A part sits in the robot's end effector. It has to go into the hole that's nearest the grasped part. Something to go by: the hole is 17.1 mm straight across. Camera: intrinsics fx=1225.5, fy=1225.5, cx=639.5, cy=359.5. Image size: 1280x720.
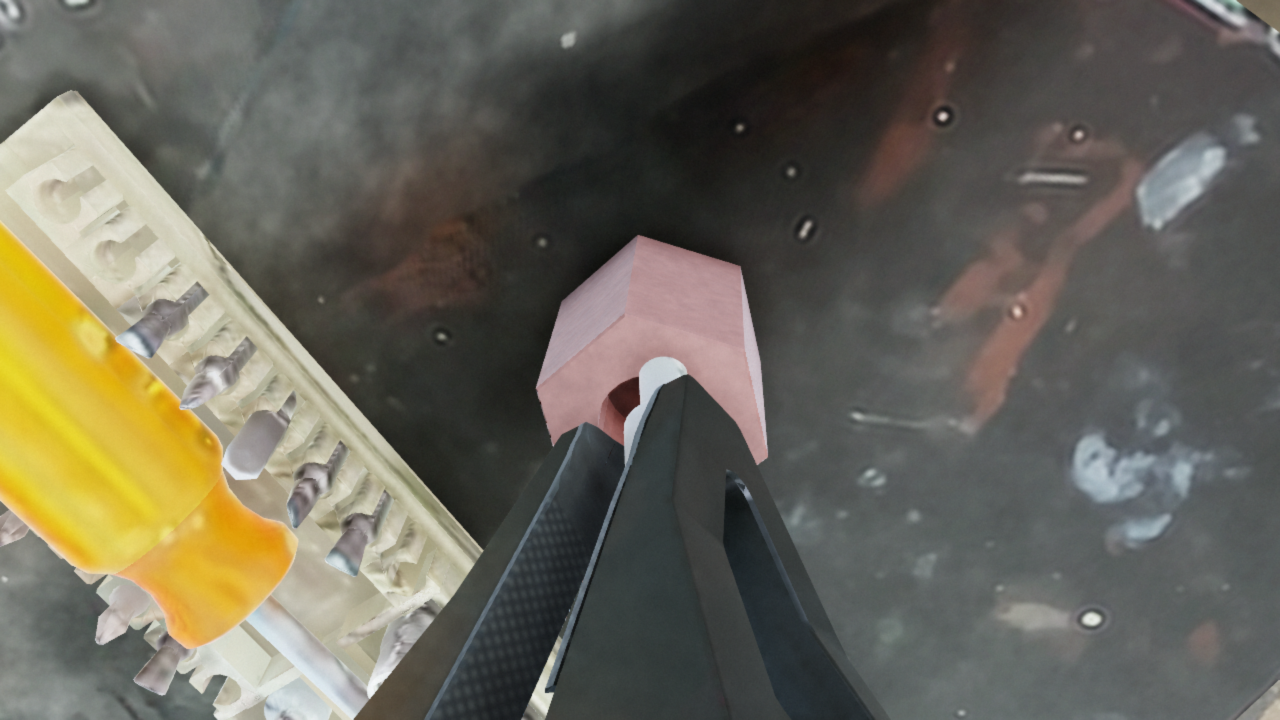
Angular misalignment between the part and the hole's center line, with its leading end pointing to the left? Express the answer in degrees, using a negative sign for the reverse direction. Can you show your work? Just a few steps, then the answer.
Leading end at [663, 373]
10 mm back along its center line: [666, 421]
If it were straight, that would be at [660, 404]
The difference has a component of 7.7 px to the right
At about 7.21 px/mm, that's 7.7 / 7.21 = 1.1 mm
Its rear end leans asin(1.1 / 10) = 6° that way, so its leading end points to the left
=> 6
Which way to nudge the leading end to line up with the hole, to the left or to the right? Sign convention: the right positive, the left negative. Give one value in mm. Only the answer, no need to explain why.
-0.8
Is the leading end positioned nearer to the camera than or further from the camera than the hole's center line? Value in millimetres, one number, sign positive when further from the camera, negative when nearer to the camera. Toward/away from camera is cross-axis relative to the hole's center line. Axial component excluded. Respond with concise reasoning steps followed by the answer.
Leading end at [663, 373], hole at [652, 424]
Gap along the axis ≈ 8.0 mm
Pushed straight in, it lands at [665, 350]
Its miss has a component of 75.0 px nearer to the camera
Scale that way ≈ 5.83 px/mm
Offset = 75.0 / 5.83 = 12.9 mm
=> -12.9
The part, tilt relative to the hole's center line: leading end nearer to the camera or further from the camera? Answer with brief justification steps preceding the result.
If it were straight, the part would be seen about 26° from end-on
It's seen about 42° from end-on
Its rear end leans 42 - 26 = 16° further from the camera, so its leading end points nearer to the camera
=> nearer
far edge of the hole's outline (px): [648, 472]
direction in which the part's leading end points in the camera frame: [-0.03, -0.66, 0.75]
